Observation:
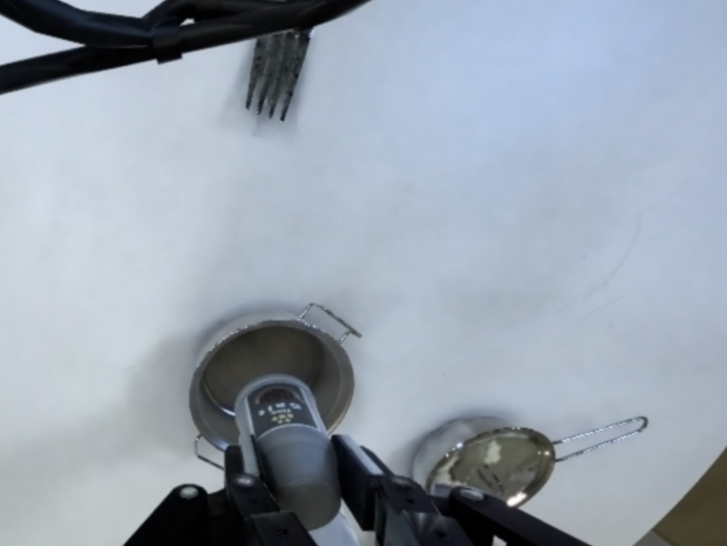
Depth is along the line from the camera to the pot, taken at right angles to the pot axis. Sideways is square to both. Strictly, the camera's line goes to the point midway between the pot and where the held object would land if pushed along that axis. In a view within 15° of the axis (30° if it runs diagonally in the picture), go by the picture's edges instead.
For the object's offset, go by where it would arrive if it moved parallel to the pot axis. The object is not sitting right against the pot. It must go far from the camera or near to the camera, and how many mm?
Far from the camera, by 4.9 mm.
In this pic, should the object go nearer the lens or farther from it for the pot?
Farther
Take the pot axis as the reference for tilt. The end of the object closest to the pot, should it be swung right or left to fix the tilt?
It should be swung left.
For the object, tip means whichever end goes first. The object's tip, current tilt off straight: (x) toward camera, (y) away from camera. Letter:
y
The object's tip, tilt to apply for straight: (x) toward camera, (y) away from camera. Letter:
x
